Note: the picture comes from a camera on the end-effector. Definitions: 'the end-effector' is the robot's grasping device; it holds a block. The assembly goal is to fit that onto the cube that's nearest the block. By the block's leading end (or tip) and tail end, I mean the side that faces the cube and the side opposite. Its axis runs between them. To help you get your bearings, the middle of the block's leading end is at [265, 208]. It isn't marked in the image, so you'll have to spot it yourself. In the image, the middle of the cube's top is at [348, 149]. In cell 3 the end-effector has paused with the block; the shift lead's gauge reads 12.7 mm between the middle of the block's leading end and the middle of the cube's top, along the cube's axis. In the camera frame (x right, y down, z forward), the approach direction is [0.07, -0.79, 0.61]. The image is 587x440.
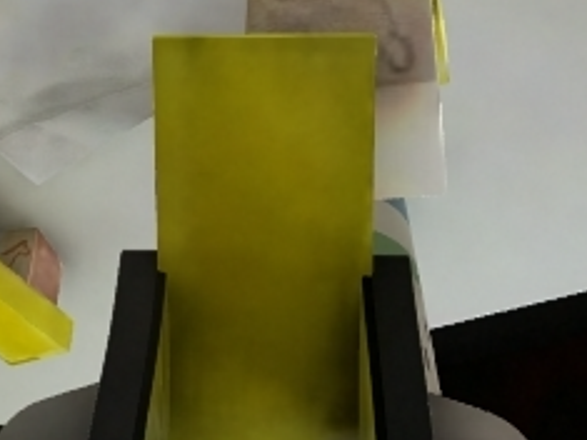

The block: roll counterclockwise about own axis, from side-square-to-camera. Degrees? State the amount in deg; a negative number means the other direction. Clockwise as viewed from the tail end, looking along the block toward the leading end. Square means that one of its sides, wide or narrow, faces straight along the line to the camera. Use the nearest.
2

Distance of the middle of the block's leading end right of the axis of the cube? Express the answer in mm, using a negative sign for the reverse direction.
-12

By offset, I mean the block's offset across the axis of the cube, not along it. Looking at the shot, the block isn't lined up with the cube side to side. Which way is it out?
Left

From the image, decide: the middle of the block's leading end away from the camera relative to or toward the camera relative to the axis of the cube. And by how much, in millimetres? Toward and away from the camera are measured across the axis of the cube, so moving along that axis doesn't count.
Toward, 2 mm

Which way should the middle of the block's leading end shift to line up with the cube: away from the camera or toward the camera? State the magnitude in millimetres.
Away, 2 mm

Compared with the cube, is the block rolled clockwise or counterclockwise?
Clockwise

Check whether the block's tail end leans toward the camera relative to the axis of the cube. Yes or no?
Yes

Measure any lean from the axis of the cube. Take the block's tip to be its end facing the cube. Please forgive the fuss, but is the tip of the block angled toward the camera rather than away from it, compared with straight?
No
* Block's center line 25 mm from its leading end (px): [262, 335]
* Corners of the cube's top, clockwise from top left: [237, 98], [438, 79], [450, 196], [271, 210]
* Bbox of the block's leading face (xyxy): [152, 33, 376, 350]
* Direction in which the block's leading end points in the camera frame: [0.07, -0.61, 0.79]
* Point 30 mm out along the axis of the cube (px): [351, 322]
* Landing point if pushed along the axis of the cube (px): [268, 139]
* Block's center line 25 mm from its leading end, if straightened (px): [260, 362]
